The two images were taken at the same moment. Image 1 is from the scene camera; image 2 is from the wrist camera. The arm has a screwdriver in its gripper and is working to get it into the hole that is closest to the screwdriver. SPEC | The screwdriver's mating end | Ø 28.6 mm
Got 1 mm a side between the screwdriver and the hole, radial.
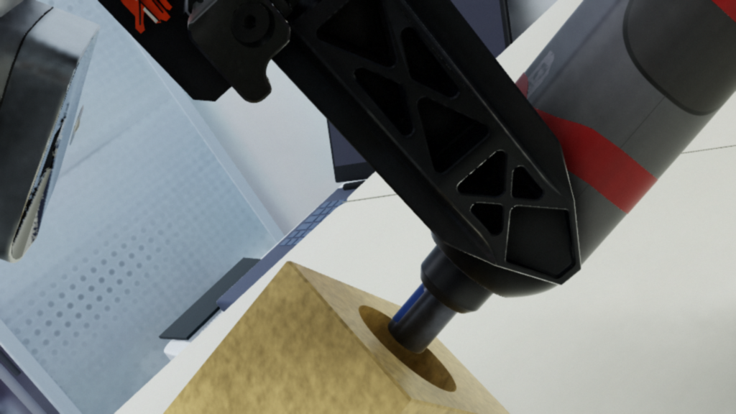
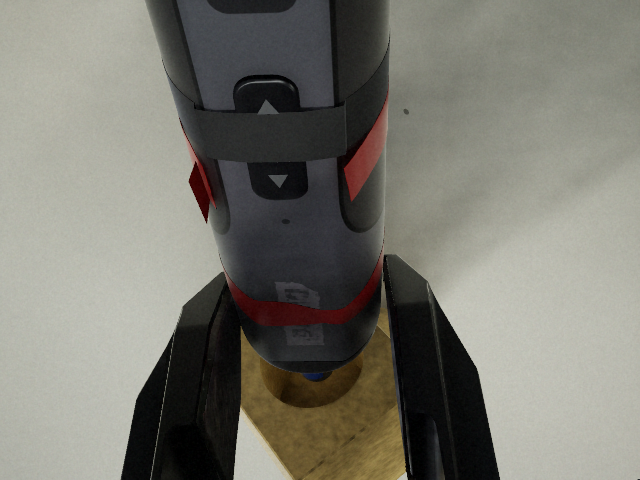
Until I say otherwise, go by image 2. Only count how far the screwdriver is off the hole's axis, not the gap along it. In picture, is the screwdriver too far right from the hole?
Yes

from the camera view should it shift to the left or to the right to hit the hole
to the left

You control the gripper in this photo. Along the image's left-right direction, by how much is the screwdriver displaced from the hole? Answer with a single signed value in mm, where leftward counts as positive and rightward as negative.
-0.9 mm

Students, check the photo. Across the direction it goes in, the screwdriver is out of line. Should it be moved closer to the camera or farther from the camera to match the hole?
Farther

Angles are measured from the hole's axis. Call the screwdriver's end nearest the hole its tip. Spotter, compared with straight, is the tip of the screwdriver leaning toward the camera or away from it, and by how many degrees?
Away from the camera, 5.1°

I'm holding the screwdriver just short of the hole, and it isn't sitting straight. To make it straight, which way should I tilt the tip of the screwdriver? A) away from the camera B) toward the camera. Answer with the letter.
B

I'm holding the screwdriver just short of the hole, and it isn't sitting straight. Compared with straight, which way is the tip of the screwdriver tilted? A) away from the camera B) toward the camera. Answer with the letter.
A

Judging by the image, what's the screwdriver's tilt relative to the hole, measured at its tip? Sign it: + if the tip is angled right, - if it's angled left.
-6.0°

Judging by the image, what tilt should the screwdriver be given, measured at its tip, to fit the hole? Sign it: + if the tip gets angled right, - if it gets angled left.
6.0°

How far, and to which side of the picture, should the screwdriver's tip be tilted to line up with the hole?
6.0° to the right
